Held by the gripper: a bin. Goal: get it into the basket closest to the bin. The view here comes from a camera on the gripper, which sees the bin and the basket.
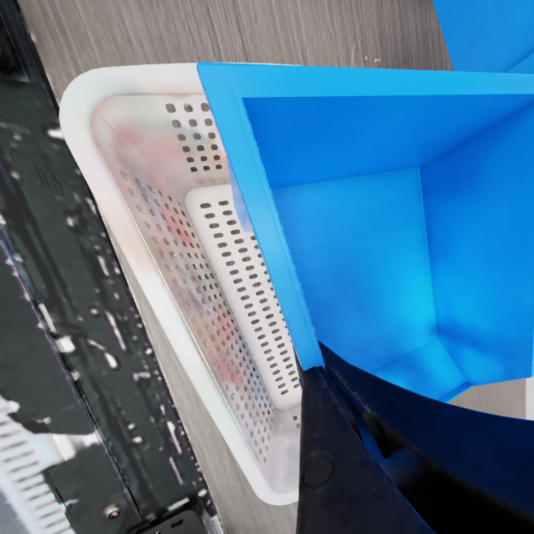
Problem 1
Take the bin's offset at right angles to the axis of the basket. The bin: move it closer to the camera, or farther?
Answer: Closer
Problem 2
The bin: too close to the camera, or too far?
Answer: Too far
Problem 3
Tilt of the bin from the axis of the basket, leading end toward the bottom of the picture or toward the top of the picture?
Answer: Up
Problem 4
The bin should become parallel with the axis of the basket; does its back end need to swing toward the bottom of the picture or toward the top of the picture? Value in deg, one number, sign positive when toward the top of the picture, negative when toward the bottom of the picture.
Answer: 6
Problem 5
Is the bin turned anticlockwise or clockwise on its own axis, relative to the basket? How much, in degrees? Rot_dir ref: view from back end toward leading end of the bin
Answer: 1 degree clockwise
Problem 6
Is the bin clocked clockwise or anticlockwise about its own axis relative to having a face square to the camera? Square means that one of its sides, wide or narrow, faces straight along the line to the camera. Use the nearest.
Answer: Anticlockwise
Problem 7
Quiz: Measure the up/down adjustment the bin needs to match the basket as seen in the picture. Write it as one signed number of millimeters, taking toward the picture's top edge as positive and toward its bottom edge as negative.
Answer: -12.3 mm
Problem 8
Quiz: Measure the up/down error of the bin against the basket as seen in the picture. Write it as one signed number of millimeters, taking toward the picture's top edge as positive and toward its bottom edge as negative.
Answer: +12.3 mm
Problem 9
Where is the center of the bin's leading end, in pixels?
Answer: (365, 284)
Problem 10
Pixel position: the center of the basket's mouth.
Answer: (342, 295)
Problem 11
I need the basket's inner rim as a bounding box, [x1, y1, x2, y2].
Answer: [56, 89, 456, 507]
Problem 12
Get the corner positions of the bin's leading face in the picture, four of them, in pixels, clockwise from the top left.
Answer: (229, 193), (425, 164), (442, 336), (306, 404)
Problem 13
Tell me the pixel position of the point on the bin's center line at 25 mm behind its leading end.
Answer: (380, 288)
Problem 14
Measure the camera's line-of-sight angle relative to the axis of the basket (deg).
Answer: 25
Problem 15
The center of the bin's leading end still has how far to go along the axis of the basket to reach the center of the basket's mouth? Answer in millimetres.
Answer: 13.0 mm
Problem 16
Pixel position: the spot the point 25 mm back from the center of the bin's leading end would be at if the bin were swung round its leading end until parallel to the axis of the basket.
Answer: (381, 285)
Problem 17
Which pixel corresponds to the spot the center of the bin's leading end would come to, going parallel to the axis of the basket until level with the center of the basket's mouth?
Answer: (358, 284)
